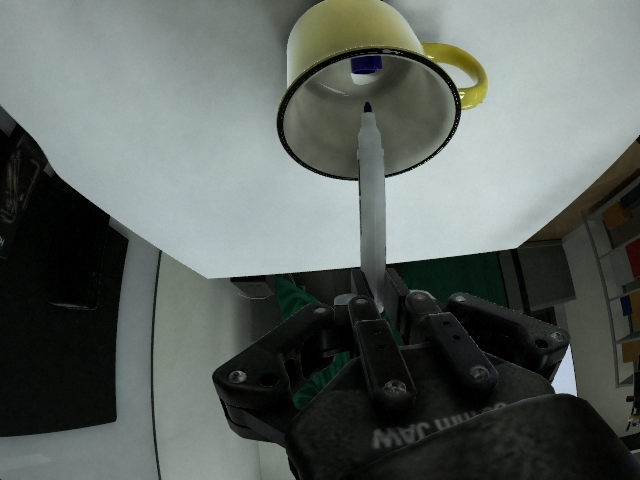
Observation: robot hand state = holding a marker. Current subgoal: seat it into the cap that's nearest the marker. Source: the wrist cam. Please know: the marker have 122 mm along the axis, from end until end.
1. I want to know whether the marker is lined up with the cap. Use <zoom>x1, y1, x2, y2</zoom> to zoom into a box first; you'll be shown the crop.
<zoom>330, 30, 450, 150</zoom>
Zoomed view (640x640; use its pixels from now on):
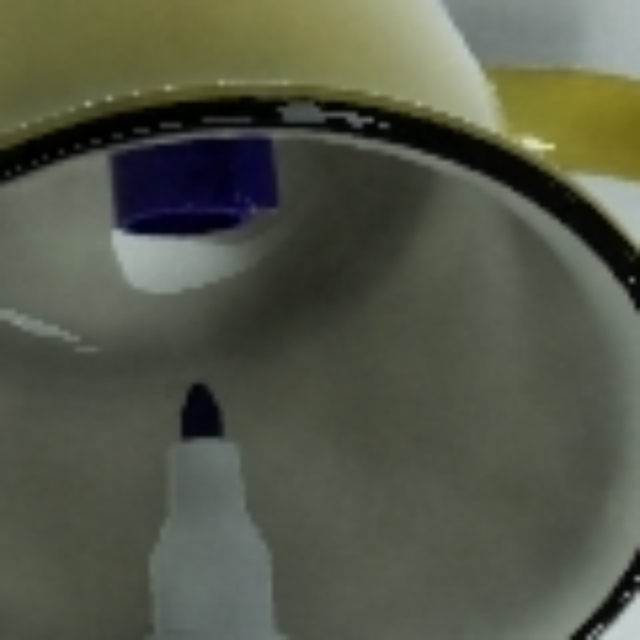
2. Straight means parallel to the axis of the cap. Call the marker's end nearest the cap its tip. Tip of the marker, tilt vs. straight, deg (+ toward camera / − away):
-12°
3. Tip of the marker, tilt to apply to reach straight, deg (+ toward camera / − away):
12°
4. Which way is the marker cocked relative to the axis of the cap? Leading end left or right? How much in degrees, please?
Right, 1 degree
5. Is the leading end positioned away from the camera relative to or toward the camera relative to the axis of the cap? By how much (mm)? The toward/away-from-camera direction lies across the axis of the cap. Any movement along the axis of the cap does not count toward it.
Hard to tell from this view: probably between 13.0 mm toward and 0.0 mm. I'd look again from closer, or from another side.
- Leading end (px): (198, 382)
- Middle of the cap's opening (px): (184, 223)
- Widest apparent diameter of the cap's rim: 118 px
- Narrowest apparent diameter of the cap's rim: 24 px
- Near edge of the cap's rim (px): (183, 211)
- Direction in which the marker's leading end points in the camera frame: [-0.04, -0.99, -0.15]
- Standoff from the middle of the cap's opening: 19.7 mm
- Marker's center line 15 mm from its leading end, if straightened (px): (209, 518)
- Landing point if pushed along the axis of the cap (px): (183, 209)
